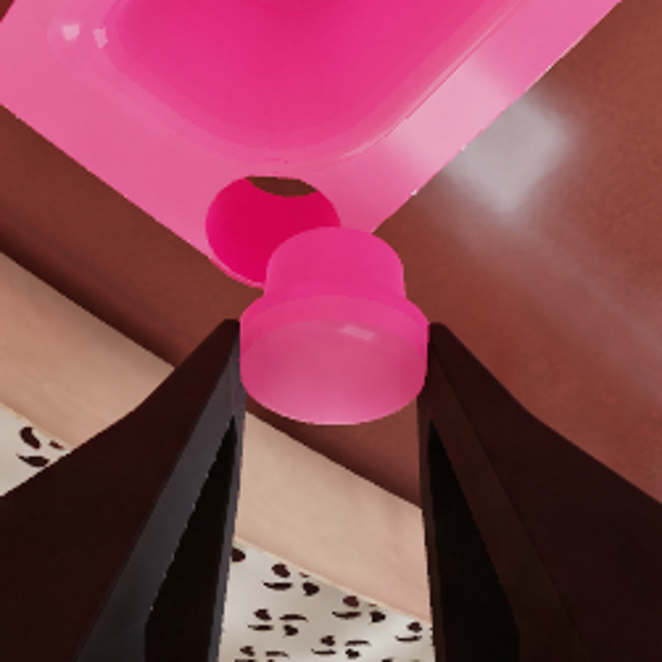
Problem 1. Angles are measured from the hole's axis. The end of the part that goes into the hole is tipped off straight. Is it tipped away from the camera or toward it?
toward
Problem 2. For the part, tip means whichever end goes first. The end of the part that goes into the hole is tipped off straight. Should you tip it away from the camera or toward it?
away
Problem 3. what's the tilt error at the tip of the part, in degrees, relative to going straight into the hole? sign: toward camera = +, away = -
+11°
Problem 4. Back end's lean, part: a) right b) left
a
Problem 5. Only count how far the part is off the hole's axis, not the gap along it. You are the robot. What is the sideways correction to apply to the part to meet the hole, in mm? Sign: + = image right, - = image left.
-11.1 mm
